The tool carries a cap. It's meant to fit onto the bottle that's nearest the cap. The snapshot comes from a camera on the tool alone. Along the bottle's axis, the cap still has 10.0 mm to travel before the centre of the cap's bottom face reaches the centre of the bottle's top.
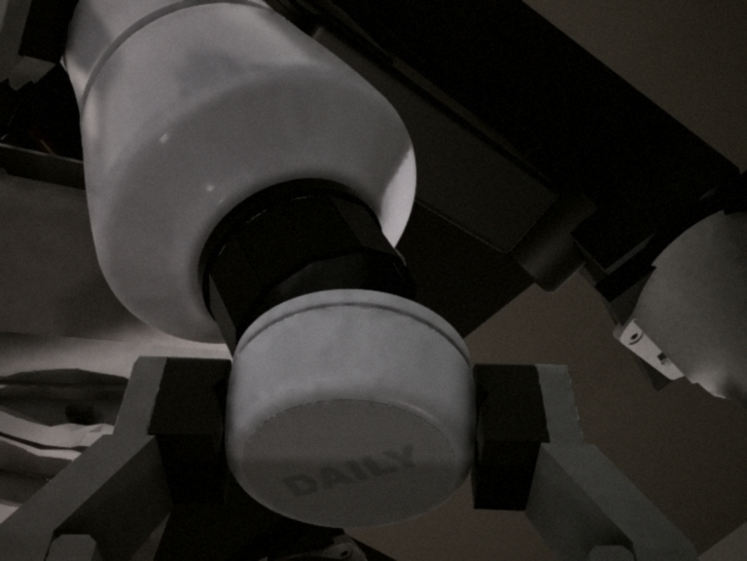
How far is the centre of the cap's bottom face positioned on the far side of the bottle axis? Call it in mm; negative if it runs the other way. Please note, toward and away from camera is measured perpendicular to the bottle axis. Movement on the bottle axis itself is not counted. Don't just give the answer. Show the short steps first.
Leading end at (352, 374), bottle at (328, 325)
Gap along the axis ≈ 10.0 mm
Pushed straight on, it lands at (329, 334)
Its miss has a component of 8.4 px farther from the camera
Scale that way ≈ 3.63 px/mm
Offset = 8.4 / 3.63 = 2.3 mm
Answer: 2.3
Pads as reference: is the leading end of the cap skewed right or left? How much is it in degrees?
0°
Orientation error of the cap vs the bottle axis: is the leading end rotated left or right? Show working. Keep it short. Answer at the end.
Leading end at (352, 374)
10 mm back along its center line: (350, 421)
If it were straight, that would be at (378, 418)
The difference has a component of 25.3 px left
At about 6.27 px/mm, that's 25.3 / 6.27 = 4.0 mm
Its back end leans asin(4.0 / 10) = 24° that way, so its leading end points right
Answer: right
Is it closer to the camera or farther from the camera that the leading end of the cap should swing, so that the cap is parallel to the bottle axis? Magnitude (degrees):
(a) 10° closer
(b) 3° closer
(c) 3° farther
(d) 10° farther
a
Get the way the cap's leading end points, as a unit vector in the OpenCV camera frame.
[0.01, -0.68, 0.74]
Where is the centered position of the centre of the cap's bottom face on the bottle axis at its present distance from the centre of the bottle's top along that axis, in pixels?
(351, 365)
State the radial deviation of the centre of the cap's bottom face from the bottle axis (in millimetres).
2.4 mm
